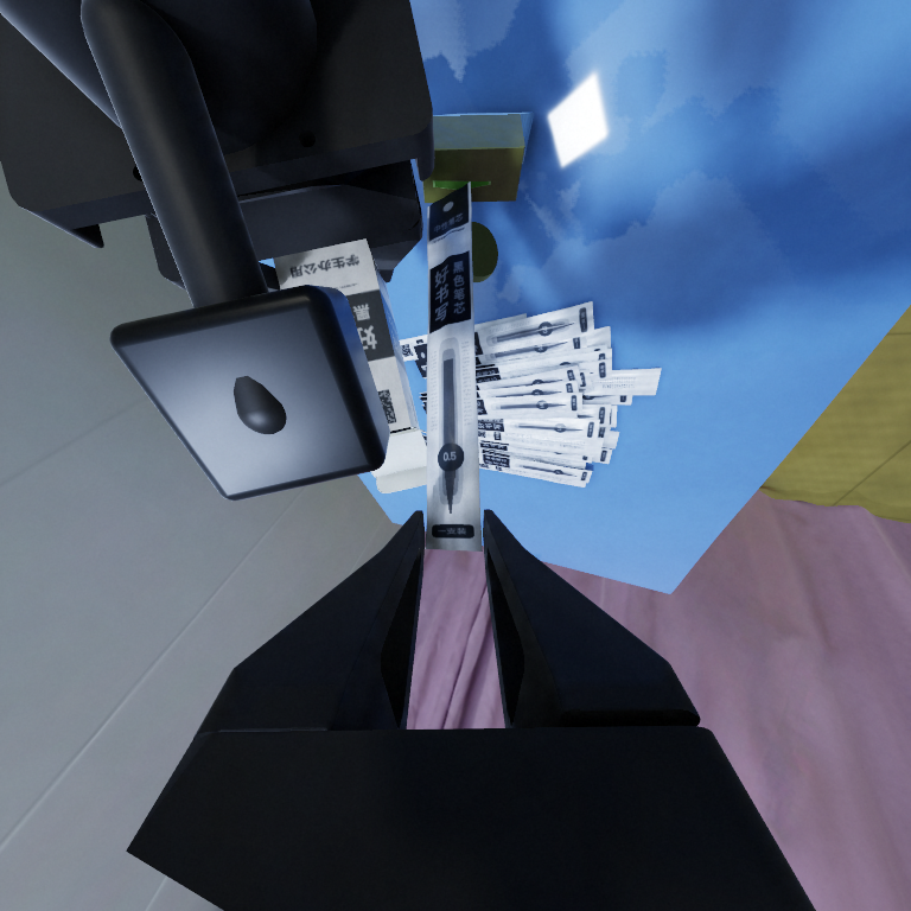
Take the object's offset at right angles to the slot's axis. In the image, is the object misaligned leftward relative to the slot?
Yes
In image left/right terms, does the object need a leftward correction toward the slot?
No
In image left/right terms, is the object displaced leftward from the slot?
Yes
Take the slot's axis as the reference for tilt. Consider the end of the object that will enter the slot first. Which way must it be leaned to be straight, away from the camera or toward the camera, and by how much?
Away from the camera, 6°
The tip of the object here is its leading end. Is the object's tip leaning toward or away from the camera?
It's leaning toward the camera.
